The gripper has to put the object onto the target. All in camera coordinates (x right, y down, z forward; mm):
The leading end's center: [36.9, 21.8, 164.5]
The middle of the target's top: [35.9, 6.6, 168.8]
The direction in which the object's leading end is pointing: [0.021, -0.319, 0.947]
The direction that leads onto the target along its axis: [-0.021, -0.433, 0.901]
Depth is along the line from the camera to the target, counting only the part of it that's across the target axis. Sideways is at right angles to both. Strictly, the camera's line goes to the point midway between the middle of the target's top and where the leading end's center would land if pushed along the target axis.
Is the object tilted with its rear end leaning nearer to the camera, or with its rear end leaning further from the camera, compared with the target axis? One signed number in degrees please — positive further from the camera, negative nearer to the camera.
-7
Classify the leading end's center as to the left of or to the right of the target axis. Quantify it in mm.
4.2 mm left
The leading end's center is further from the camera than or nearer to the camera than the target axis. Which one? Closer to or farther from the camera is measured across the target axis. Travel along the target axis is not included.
further
